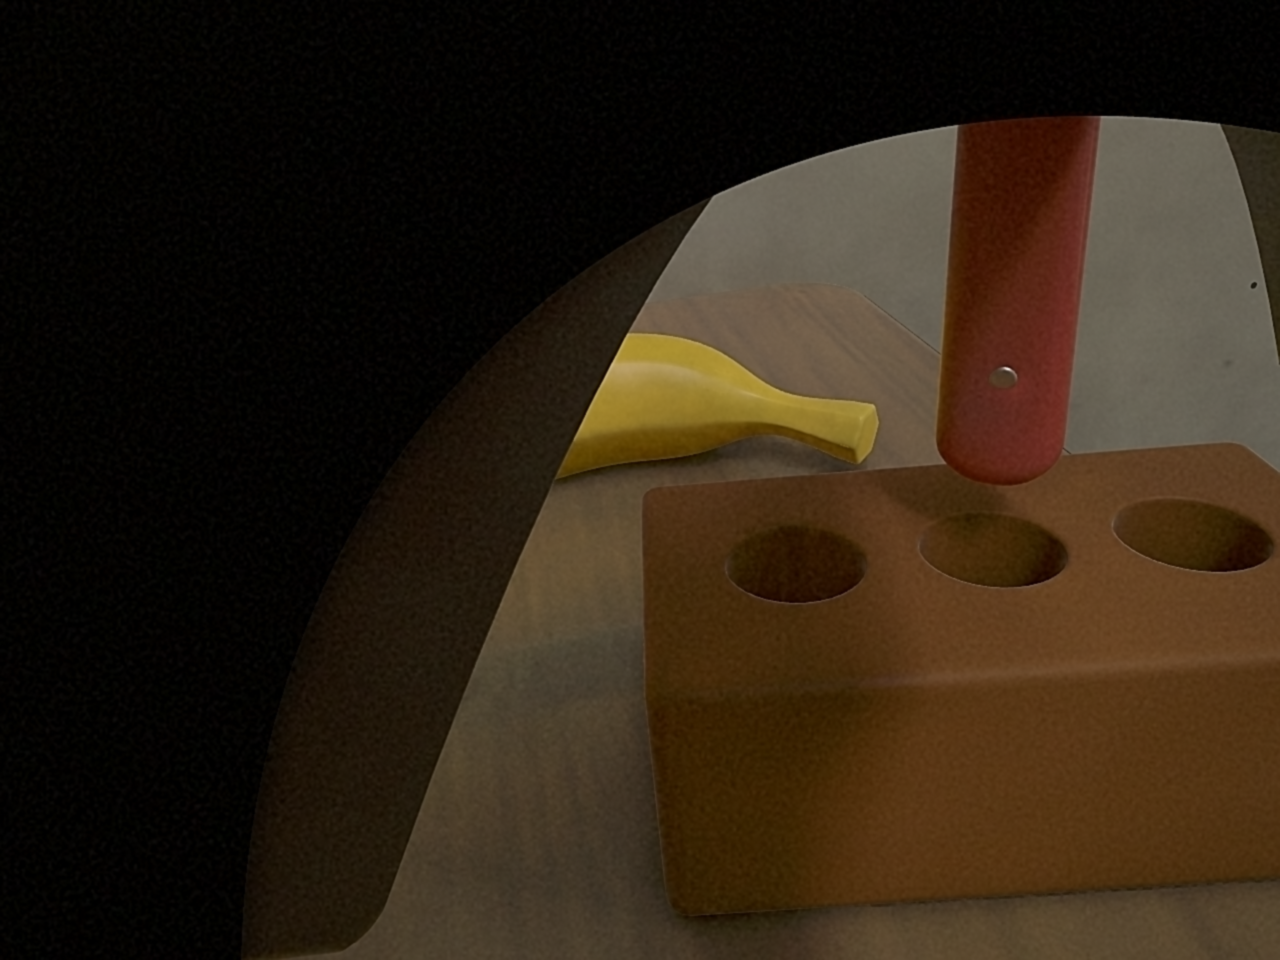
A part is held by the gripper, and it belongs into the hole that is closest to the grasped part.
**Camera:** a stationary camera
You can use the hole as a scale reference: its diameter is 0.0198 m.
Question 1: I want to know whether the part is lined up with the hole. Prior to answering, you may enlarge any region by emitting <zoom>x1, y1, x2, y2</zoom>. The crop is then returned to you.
<zoom>700, 50, 1280, 630</zoom>
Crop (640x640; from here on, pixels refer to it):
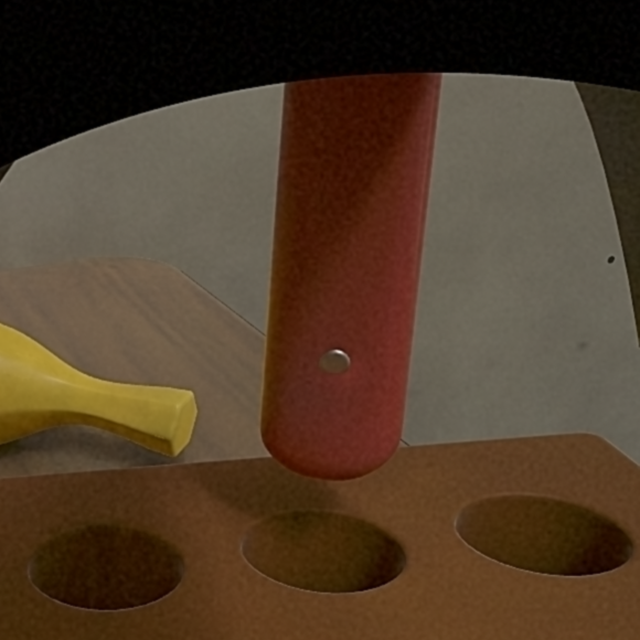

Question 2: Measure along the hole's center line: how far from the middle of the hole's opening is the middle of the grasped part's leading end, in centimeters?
1.0 cm

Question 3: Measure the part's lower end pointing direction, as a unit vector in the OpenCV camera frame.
[0.12, 0.83, 0.55]

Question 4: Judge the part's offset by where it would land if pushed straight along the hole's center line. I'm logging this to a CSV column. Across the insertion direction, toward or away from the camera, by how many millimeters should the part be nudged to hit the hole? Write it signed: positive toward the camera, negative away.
5

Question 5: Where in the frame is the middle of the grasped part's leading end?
(326, 465)

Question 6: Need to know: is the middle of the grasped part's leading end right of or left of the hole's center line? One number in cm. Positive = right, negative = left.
0.0

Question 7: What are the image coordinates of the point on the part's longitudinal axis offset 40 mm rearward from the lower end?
(354, 156)

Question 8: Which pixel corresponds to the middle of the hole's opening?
(321, 548)

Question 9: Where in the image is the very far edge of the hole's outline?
(324, 510)

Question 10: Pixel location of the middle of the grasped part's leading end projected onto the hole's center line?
(326, 482)

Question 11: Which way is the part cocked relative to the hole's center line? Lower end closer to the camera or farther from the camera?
farther

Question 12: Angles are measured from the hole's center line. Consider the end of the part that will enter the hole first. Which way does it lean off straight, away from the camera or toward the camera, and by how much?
Away from the camera, 5.9°
